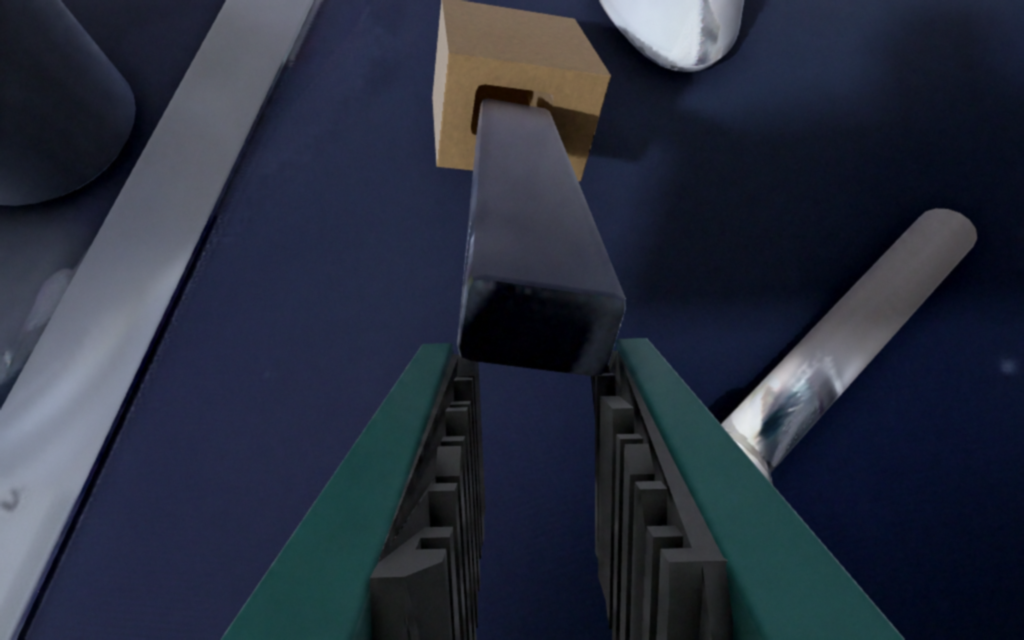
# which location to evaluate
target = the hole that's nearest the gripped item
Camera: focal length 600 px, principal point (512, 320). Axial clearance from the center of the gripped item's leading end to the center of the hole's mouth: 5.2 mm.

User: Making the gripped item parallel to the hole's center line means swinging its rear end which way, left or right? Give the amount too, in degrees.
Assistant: right, 2 degrees
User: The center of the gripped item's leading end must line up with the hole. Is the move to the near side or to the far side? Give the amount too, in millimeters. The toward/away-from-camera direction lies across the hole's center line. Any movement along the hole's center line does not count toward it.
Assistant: 0 mm
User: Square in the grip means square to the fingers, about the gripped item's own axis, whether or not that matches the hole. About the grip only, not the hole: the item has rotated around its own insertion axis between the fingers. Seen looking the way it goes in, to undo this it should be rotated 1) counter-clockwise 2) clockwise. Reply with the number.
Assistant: 1
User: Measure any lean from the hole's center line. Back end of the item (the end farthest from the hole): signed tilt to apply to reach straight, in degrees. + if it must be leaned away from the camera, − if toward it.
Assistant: 13°
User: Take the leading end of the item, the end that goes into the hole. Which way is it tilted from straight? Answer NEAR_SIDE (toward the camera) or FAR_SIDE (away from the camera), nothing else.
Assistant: FAR_SIDE
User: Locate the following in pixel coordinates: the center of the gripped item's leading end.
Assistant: (513, 125)
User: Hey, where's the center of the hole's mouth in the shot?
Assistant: (511, 114)
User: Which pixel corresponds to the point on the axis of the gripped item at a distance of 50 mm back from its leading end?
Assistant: (522, 196)
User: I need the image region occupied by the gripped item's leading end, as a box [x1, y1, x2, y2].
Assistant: [475, 96, 551, 152]
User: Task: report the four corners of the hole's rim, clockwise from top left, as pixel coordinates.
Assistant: (476, 83), (555, 93), (544, 143), (469, 134)
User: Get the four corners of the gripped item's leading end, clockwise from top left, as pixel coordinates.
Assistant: (481, 96), (551, 108), (542, 152), (475, 141)
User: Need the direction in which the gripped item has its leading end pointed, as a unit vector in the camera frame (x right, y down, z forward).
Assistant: [-0.03, -0.51, 0.86]
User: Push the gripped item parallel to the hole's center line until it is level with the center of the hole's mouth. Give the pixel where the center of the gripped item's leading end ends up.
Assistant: (510, 115)
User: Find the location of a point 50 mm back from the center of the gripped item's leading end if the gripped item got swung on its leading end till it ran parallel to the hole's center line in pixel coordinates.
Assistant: (549, 254)
